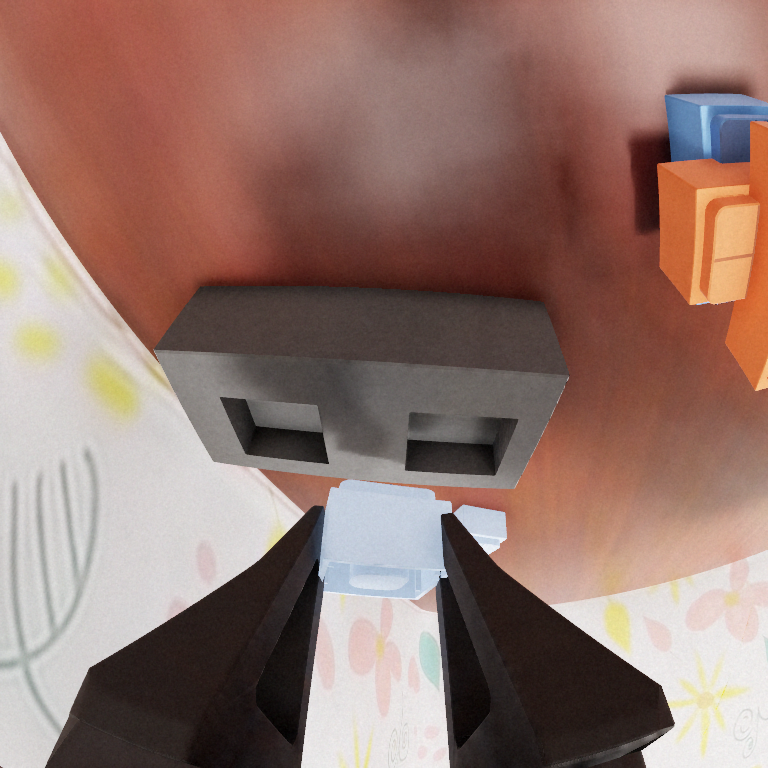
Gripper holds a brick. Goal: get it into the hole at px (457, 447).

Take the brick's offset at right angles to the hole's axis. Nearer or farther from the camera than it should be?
nearer
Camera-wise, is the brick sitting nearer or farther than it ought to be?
nearer
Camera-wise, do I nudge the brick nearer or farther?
farther
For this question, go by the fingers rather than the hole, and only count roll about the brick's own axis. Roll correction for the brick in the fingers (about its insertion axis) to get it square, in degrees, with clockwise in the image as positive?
-13°
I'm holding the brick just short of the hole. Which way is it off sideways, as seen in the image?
Left.
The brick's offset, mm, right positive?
-23 mm
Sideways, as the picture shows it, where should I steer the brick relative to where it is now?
Further right
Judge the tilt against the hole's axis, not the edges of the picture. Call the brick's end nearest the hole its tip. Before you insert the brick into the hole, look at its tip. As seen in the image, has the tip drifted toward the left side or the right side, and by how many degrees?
The left side, 5 degrees
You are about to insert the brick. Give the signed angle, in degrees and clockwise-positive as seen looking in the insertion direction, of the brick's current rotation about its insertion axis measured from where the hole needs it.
+13°
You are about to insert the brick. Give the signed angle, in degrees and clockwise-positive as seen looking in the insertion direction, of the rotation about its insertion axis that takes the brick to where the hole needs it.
-13°
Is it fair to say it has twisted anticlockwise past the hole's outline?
No
